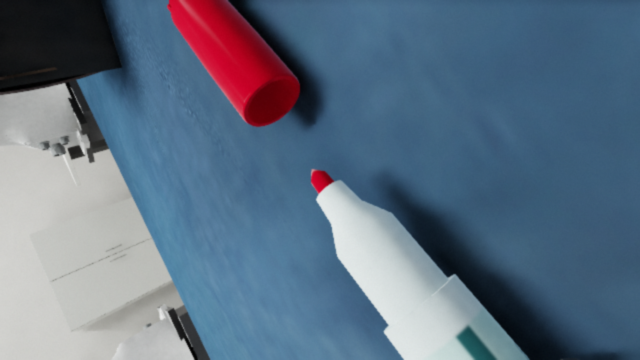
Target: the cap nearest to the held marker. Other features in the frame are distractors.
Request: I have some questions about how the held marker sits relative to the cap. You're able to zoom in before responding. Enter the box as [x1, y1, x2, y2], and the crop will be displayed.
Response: [60, 10, 370, 320]
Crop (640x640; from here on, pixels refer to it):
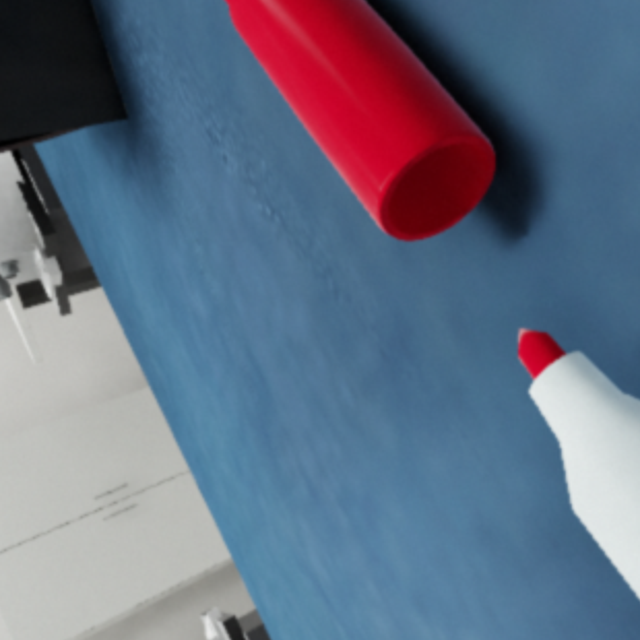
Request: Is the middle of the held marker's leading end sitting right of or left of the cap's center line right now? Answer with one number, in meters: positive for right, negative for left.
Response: -0.0026
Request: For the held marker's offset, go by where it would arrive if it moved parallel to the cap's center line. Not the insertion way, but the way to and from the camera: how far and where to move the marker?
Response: 4.3 mm farther from the camera
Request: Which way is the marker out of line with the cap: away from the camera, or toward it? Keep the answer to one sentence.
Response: It is out of line toward the camera.
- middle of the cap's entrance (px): (439, 190)
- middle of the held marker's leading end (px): (519, 328)
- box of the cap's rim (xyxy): [387, 143, 488, 234]
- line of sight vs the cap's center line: 56 deg
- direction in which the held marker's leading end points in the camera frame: [-0.59, -0.73, 0.35]
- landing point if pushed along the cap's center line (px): (409, 188)
